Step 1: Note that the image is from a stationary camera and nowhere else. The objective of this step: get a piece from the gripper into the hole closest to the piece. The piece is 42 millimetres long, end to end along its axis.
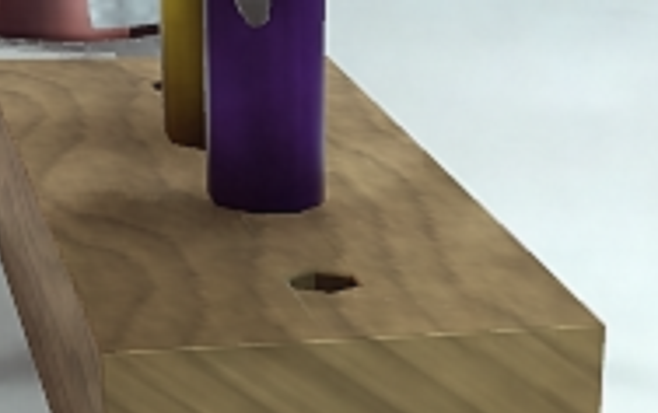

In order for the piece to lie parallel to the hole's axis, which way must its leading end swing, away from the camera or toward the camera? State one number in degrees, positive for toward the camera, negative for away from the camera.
5
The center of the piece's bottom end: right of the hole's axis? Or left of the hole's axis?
left
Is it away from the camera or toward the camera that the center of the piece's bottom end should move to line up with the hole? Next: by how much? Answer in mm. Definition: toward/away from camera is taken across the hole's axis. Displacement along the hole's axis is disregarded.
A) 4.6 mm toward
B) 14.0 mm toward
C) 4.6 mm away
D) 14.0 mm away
A
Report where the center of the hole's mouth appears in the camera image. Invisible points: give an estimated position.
x=323, y=280
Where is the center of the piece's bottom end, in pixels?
x=258, y=24
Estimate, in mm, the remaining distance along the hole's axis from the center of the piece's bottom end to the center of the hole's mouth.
21.6 mm
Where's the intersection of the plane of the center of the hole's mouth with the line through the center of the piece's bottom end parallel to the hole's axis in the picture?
x=264, y=264
